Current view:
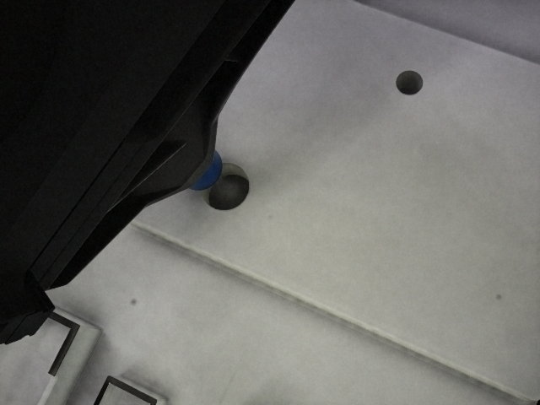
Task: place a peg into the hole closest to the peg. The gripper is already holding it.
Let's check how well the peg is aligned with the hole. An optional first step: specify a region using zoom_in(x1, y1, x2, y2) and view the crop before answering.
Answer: zoom_in(140, 110, 290, 260)
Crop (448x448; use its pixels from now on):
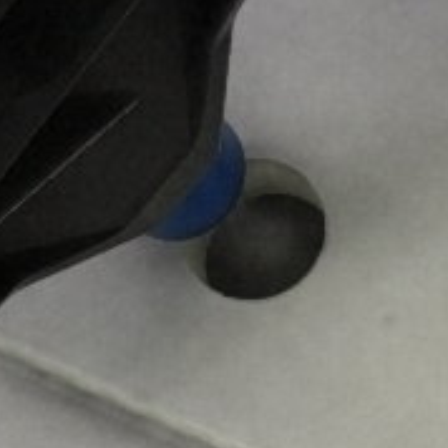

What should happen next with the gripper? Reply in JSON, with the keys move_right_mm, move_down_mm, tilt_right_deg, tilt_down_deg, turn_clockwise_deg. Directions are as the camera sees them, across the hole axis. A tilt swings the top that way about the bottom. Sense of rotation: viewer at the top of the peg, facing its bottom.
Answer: {"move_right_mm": 7.9, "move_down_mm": 5.5, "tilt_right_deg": 5, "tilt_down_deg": -5, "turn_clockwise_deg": 0}
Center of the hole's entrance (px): (253,228)
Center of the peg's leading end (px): (178,172)
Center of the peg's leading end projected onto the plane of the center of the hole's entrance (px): (187,184)
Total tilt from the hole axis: 6.9°
